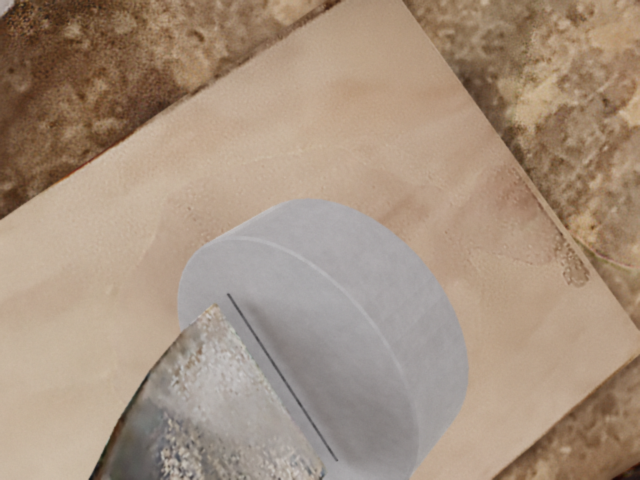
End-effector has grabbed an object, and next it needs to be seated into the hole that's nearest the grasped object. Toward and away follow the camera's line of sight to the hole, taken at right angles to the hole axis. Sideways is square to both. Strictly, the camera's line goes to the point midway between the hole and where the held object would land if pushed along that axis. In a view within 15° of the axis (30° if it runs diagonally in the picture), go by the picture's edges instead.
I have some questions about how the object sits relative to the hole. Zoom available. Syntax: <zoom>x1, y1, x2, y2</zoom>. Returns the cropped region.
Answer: <zoom>100, 140, 440, 480</zoom>
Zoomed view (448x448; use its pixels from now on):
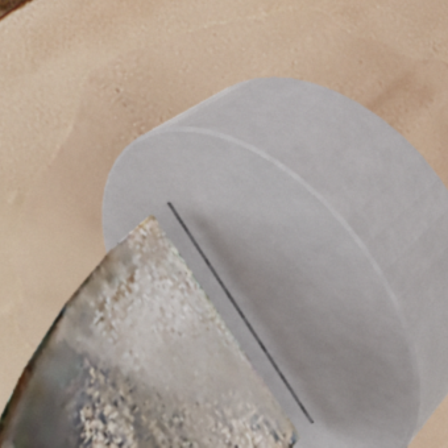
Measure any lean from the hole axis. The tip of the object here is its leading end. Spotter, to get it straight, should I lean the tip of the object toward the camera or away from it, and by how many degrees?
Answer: Toward the camera, 15°
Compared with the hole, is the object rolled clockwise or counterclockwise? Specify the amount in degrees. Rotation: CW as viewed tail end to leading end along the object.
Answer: 0°
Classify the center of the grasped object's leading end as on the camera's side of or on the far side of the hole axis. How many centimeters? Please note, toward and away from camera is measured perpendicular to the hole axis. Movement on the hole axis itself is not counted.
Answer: Camera's side, 0.25 cm
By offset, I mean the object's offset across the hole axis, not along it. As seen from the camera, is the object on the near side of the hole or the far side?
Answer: near
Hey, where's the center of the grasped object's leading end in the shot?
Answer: x=226, y=326
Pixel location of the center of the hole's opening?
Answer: x=240, y=313
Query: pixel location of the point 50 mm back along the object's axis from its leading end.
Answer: x=129, y=425
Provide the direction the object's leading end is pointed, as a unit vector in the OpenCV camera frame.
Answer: [0.42, -0.30, 0.85]
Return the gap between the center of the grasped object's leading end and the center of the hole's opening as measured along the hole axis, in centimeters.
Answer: 0.86 cm
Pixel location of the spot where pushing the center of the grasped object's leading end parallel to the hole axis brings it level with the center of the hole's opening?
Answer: x=244, y=310
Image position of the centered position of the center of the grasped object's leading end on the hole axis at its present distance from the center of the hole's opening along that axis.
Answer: x=222, y=328
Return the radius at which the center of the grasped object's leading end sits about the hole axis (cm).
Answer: 0.25 cm
